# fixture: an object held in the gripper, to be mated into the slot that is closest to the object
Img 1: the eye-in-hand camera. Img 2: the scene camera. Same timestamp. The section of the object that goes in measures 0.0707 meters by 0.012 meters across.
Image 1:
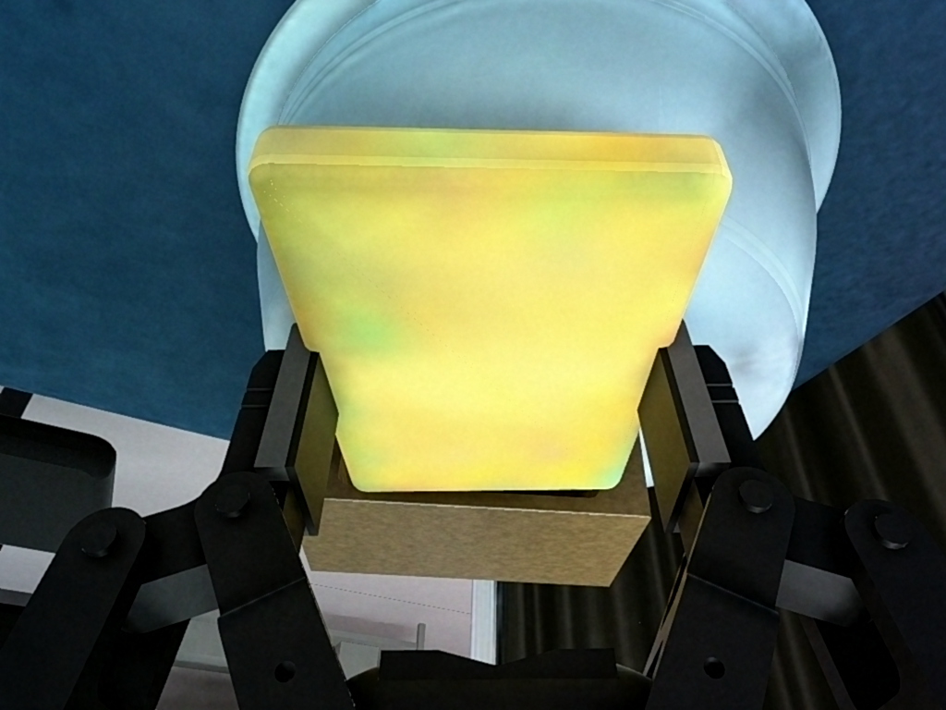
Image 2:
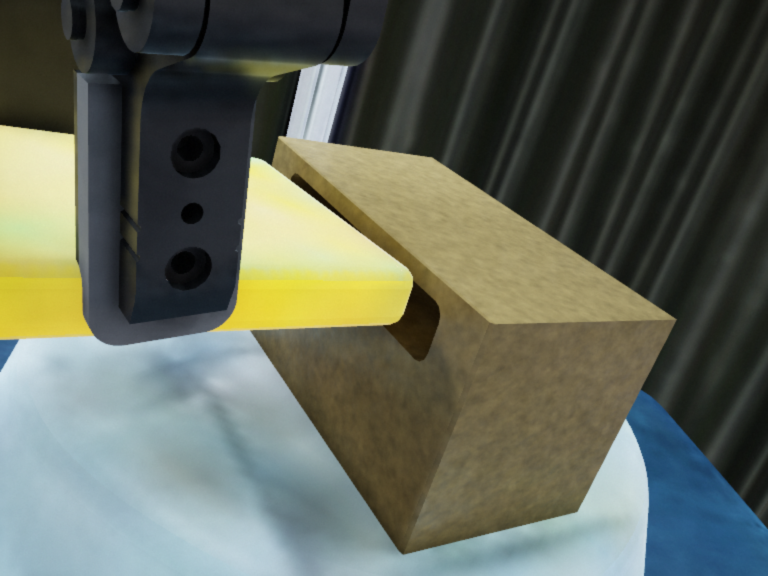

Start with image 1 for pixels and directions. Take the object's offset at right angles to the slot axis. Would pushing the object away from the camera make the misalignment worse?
No
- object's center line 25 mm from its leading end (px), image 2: (226, 224)
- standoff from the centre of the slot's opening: 4.9 mm

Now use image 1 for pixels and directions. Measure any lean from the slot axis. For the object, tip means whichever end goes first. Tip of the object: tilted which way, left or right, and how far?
3° to the right

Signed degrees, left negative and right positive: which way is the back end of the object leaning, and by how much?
-3°
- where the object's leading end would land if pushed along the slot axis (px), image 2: (345, 232)
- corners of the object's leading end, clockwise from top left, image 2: (267, 159), (421, 275), (404, 325), (257, 199)
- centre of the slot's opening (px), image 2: (348, 254)
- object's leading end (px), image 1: (485, 473)
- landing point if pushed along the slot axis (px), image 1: (483, 482)
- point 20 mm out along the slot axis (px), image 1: (474, 431)
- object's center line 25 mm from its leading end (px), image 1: (486, 426)

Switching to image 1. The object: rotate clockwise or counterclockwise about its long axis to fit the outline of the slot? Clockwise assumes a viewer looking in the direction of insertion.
clockwise

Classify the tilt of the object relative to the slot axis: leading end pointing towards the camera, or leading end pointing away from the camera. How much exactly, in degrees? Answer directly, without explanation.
2 deg away

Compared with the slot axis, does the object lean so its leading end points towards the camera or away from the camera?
away
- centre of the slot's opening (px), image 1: (470, 469)
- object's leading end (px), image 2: (326, 231)

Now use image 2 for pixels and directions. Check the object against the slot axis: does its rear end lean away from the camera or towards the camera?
towards

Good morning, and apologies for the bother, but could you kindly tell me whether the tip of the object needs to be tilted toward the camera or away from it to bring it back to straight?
Toward
